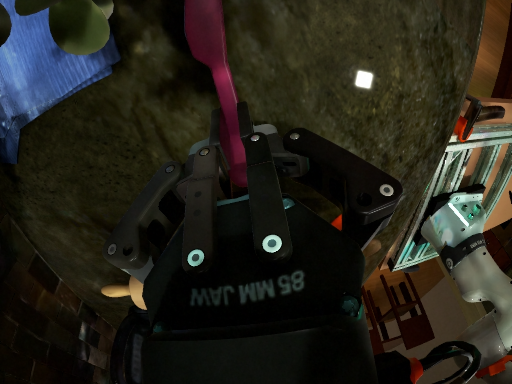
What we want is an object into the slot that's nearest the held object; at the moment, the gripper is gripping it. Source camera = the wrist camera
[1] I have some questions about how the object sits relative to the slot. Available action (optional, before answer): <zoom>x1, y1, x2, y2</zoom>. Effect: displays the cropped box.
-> <zoom>160, 90, 310, 240</zoom>
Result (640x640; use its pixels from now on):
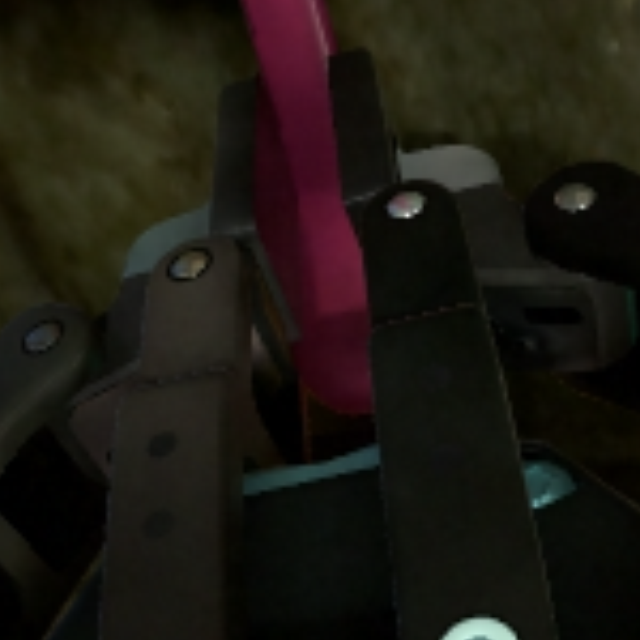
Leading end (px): [371, 411]
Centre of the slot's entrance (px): [326, 452]
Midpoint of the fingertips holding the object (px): [312, 119]
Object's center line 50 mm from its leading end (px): [312, 171]
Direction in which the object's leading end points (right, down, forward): [0.16, 0.74, 0.65]
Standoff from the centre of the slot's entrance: 3.6 mm
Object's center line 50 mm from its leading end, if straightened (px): [316, 169]
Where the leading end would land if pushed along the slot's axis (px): [374, 426]

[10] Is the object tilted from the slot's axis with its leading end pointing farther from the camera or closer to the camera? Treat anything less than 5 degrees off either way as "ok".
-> ok

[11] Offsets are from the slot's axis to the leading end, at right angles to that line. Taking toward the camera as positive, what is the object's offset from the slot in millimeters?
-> -4.0 mm
